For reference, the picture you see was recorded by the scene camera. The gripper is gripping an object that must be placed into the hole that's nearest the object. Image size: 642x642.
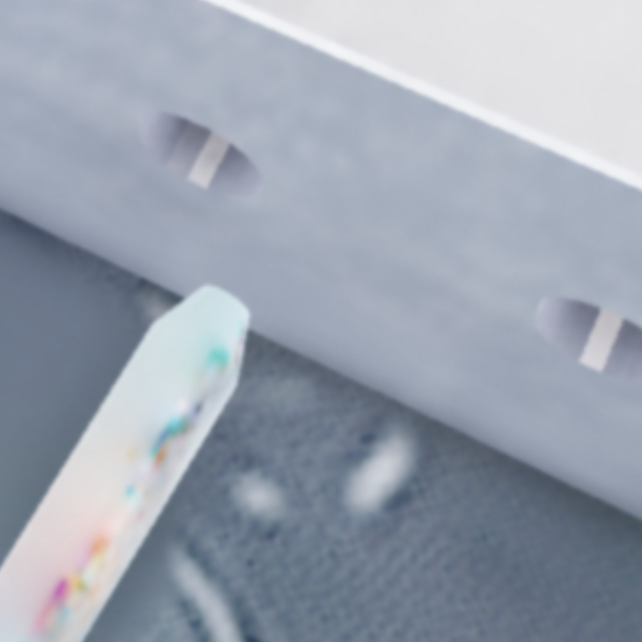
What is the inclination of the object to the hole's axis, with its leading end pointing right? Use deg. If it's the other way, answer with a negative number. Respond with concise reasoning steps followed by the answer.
Leading end at [225, 302]
20 mm back along its center line: [80, 539]
If it were straight, that would be at [97, 552]
The difference has a component of 21.1 px left
At about 14.96 px/mm, that's 21.1 / 14.96 = 1.4 mm
Its back end leans asin(1.4 / 20) = 4° that way, so its leading end points right
Answer: 4

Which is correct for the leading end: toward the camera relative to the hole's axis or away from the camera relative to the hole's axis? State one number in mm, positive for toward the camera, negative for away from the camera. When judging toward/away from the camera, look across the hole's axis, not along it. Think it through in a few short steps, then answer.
Leading end at [225, 302], hole at [196, 154]
Gap along the axis ≈ 9.8 mm
Pushed straight in, it lands at [282, 191]
Its miss has a component of 8.3 px toward the camera
Scale that way ≈ 5.06 px/mm
Offset = 8.3 / 5.06 = 1.6 mm
Answer: 1.6

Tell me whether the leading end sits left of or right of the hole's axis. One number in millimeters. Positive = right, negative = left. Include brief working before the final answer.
Leading end at [225, 302], hole at [196, 154]
Gap along the axis ≈ 9.8 mm
Pushed straight in, it lands at [282, 191]
Its miss has a component of 93.4 px right
Scale that way ≈ 13.5 px/mm
Offset = 93.4 / 13.5 = 6.9 mm
Answer: 6.9

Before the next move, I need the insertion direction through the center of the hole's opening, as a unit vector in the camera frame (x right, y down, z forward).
[0.48, -0.76, 0.44]

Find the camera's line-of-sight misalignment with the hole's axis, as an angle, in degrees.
68

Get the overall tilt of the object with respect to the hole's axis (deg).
4
